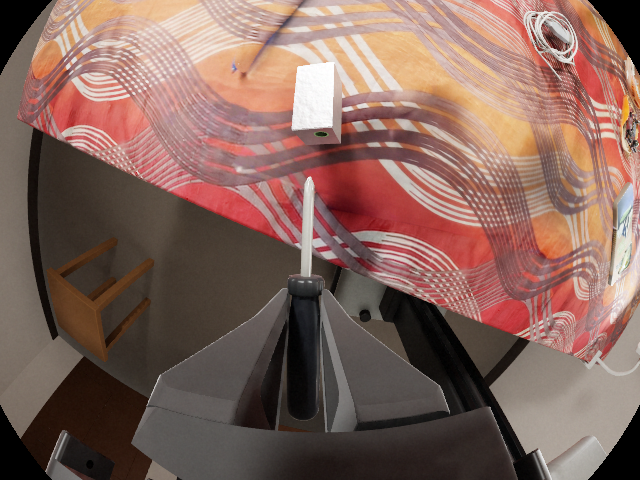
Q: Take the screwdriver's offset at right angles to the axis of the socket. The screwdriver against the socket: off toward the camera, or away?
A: toward the camera

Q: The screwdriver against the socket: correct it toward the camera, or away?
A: away

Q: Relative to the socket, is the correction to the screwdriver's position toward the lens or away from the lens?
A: Away from the lens

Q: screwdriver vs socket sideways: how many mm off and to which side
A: 4.3 mm, left

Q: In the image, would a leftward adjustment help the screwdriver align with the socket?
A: No
